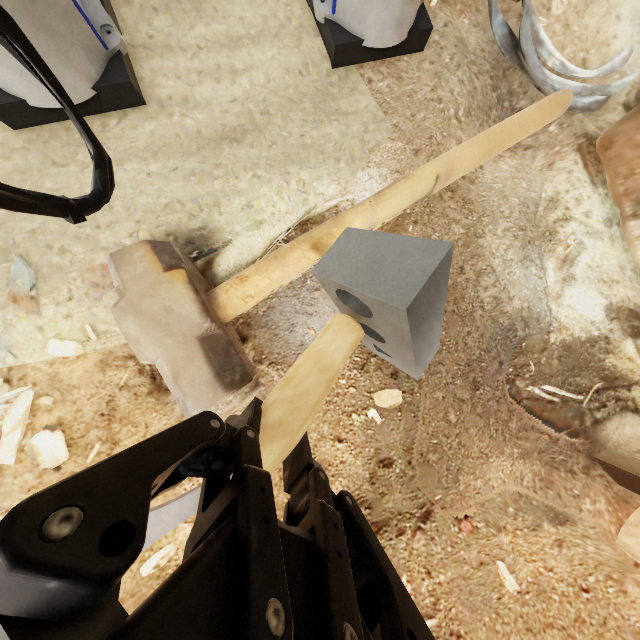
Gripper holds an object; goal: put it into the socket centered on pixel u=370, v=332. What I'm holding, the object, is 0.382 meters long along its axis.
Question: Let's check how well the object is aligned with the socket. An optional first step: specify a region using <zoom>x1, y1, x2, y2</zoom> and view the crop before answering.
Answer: <zoom>200, 220, 460, 480</zoom>
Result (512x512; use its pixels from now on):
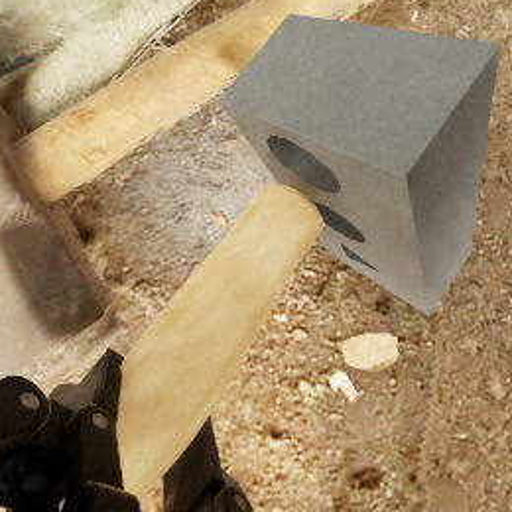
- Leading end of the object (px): (294, 204)
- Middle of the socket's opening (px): (334, 221)
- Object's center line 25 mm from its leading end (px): (262, 249)
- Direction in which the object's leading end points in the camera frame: [0.58, -0.75, 0.32]
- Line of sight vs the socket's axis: 77.5 degrees
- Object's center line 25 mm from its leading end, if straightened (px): (259, 250)
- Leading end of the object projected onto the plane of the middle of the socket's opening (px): (306, 187)
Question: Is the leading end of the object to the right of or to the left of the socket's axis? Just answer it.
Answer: Left
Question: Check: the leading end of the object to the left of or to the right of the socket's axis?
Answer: Left
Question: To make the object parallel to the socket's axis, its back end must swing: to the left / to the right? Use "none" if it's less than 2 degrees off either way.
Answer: Left
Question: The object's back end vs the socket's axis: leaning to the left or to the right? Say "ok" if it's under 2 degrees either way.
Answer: Right
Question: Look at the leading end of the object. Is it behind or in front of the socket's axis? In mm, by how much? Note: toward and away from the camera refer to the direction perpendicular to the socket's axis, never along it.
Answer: Hard to tell from this view: probably between 27.0 mm in front and 8.0 mm in front. I'd look again from closer, or from another side.
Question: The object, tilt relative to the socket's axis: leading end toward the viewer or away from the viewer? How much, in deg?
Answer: 12.0 degrees away
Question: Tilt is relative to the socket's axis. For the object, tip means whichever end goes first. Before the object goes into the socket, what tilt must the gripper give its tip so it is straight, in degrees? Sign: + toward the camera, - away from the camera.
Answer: +12.0°
